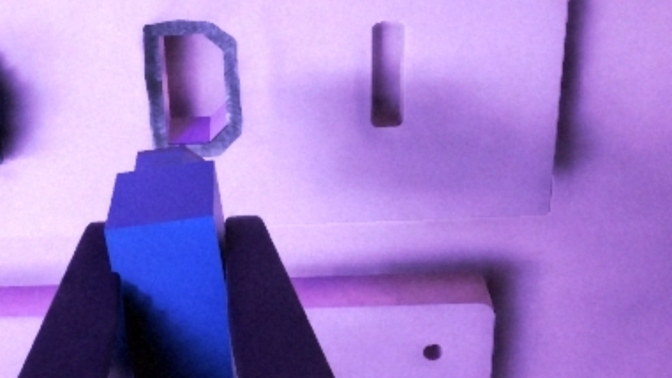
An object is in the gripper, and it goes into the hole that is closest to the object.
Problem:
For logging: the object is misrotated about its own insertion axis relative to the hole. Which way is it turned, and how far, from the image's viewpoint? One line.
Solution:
counterclockwise 5 degrees

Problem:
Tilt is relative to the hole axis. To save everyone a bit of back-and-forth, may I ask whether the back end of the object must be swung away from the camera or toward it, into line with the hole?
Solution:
Away

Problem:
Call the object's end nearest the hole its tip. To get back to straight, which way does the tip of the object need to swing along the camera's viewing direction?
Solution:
Toward the camera

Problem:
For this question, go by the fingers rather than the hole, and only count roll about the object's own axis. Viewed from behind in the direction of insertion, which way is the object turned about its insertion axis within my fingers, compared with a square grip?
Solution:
Anticlockwise
